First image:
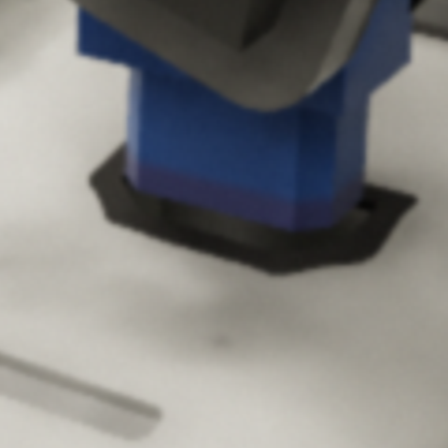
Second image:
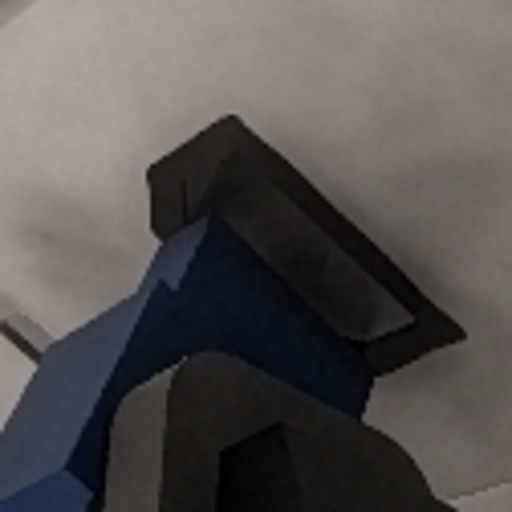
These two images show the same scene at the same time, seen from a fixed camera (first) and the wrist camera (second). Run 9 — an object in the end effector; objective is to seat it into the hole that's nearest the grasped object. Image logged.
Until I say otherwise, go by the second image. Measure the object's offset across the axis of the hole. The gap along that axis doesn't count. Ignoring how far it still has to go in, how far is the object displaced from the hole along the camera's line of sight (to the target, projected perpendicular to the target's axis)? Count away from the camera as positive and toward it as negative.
+3 mm
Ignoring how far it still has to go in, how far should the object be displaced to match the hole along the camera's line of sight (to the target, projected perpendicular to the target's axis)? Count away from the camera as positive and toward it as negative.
-3 mm
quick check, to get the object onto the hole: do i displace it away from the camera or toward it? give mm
toward the camera, 3 mm
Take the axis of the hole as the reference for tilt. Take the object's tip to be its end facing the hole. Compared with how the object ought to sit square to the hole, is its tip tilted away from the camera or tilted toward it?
Away from the camera
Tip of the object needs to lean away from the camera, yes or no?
No
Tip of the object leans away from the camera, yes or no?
Yes
